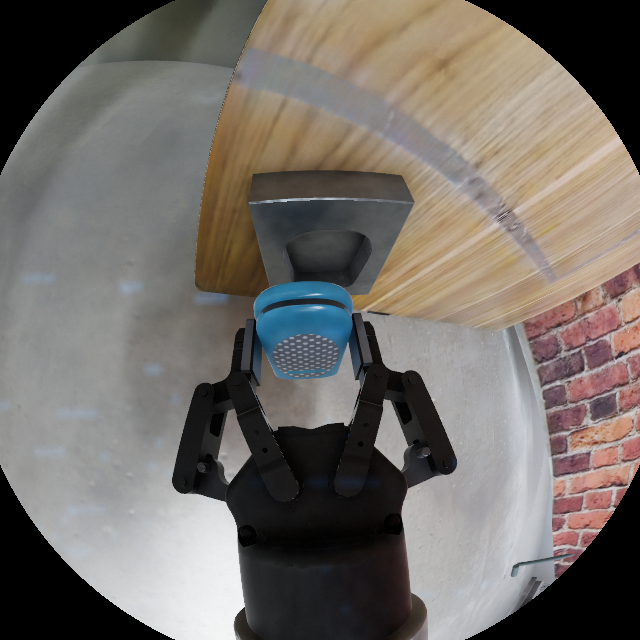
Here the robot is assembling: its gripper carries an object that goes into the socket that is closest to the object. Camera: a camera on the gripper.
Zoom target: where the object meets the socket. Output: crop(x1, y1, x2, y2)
crop(160, 220, 380, 440)
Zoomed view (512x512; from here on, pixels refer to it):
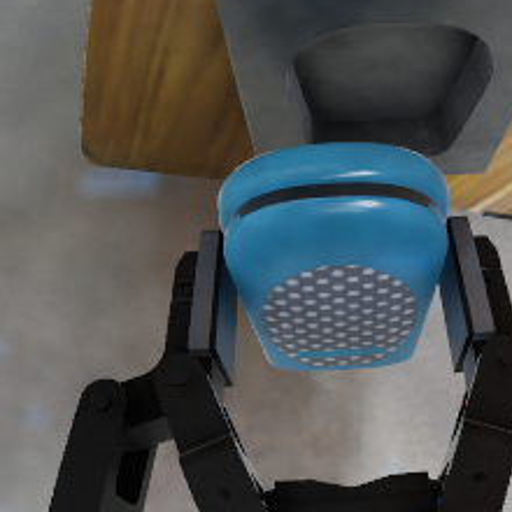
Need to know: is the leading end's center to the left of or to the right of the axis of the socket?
Left
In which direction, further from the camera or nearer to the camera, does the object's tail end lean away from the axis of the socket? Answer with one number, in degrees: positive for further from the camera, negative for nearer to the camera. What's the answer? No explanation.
-10
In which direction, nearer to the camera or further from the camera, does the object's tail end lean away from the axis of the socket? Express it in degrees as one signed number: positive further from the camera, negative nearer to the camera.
-10
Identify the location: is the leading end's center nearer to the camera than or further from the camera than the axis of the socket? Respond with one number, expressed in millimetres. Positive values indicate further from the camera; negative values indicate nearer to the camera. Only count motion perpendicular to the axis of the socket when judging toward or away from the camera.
-1.8
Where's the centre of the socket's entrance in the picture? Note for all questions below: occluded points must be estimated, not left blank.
[387, 104]
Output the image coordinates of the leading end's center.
[334, 226]
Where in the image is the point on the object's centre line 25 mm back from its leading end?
[338, 310]
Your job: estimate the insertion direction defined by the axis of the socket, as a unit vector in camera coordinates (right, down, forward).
[-0.09, -0.93, 0.34]
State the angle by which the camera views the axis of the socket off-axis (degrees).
57°
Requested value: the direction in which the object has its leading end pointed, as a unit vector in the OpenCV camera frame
[-0.08, -0.86, 0.50]
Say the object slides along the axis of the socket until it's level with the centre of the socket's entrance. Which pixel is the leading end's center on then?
[326, 106]
